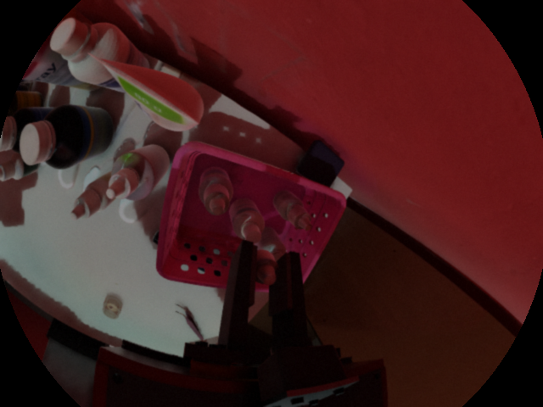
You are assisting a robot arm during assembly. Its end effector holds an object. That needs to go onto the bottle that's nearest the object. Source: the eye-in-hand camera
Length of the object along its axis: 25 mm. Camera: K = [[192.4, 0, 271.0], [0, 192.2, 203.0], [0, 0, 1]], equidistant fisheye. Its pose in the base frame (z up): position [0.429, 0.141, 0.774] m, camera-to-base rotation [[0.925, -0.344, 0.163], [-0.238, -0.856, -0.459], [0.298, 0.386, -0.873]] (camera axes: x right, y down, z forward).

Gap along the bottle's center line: 34 mm
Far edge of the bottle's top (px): (256, 243)
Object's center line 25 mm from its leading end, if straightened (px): (271, 288)
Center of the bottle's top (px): (253, 237)
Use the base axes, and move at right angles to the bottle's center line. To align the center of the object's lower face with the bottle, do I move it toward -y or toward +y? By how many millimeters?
-y, 3 mm
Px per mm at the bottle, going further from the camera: 1.0
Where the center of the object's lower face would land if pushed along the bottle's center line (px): (250, 236)
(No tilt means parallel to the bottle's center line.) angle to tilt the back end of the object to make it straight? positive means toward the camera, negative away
-16°
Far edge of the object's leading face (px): (265, 273)
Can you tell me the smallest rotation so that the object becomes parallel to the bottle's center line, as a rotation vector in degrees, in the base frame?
[16, -3, 0]
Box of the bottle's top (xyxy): [246, 230, 261, 244]
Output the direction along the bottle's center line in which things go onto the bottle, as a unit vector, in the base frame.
[0.00, 0.00, -1.00]
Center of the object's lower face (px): (260, 262)
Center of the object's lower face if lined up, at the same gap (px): (264, 263)
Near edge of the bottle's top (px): (251, 231)
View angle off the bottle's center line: 35°
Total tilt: 16°
